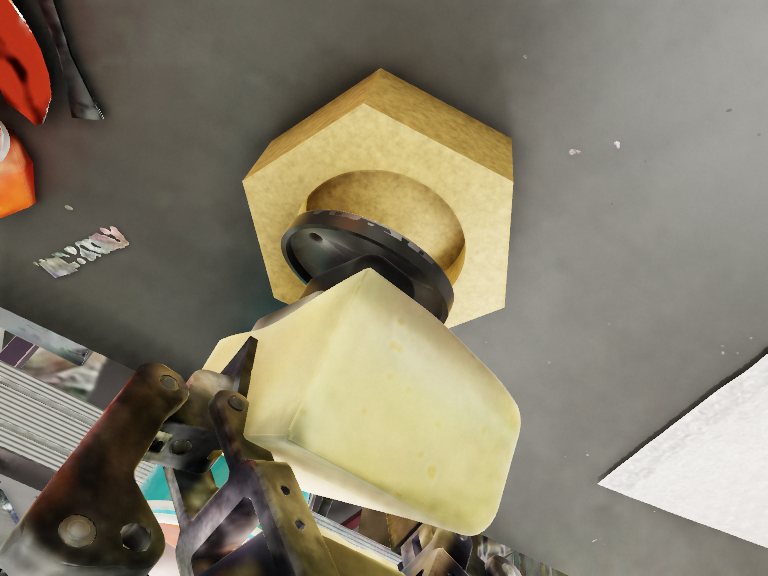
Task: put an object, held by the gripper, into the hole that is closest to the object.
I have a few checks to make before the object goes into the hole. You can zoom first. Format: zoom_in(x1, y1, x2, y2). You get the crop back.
zoom_in(150, 40, 620, 510)
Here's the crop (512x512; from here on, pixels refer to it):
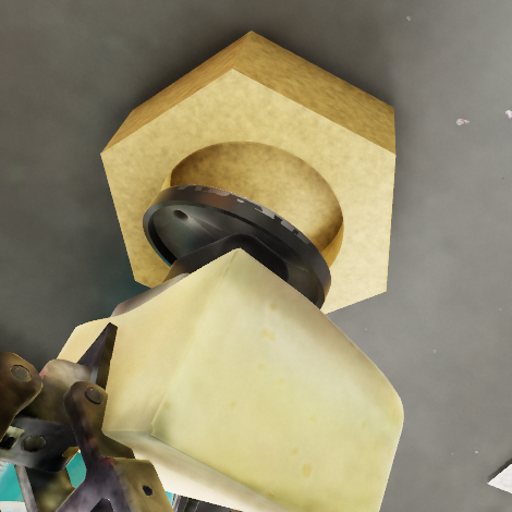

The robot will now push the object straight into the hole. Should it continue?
No. Tilt the object's back end 10.0° right and 24.1° to the near side, pivoting on its leading end. Move the object 1.0 mm right and 2.9 mm to the far side. Then slide it straight in.
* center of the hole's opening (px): [249, 226]
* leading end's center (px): [239, 249]
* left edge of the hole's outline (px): [158, 199]
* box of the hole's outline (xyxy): [157, 141, 343, 296]
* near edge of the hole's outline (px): [272, 145]
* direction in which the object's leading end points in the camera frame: [0.40, -0.81, 0.43]
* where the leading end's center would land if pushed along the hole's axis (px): [248, 219]
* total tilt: 26.0°
